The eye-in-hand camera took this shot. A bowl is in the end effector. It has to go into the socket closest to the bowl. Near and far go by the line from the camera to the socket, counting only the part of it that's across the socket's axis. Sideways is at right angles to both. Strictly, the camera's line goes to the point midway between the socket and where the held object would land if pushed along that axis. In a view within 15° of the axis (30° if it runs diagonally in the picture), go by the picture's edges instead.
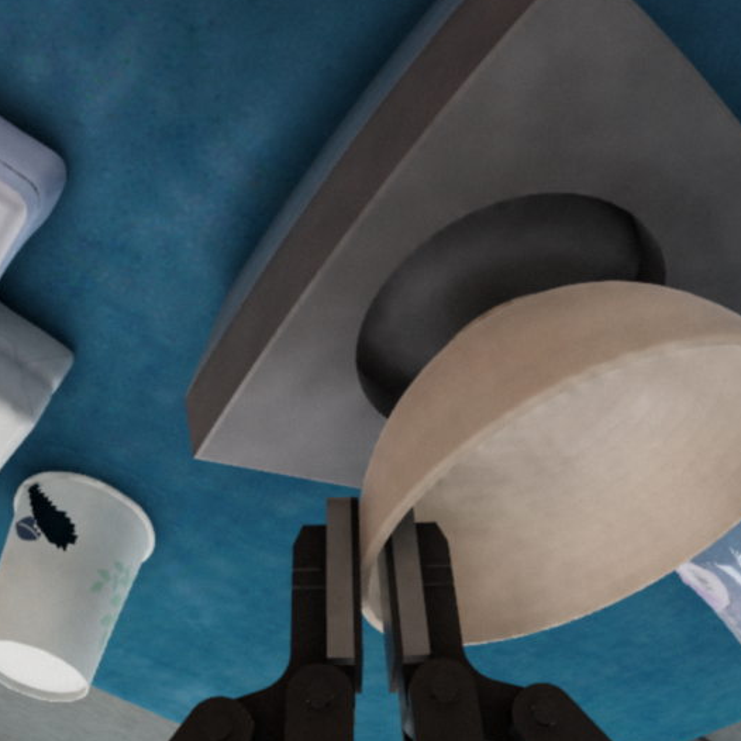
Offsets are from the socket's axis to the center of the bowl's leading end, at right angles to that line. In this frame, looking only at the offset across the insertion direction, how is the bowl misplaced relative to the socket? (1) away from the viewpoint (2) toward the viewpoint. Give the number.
1
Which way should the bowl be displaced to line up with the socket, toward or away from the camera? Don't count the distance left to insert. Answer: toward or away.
toward
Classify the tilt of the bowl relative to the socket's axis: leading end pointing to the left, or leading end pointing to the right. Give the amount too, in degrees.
0.9 degrees left
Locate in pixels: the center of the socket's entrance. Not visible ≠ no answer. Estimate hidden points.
[520, 330]
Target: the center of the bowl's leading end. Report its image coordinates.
[523, 368]
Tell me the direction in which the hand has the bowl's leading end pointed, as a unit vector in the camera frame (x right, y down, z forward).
[-0.30, -0.81, 0.50]
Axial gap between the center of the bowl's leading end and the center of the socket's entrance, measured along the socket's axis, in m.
0.0010 m
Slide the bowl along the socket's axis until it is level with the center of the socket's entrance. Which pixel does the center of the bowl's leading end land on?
[522, 365]
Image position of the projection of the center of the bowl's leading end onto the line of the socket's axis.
[522, 332]
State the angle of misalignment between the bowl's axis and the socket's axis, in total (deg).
0.9
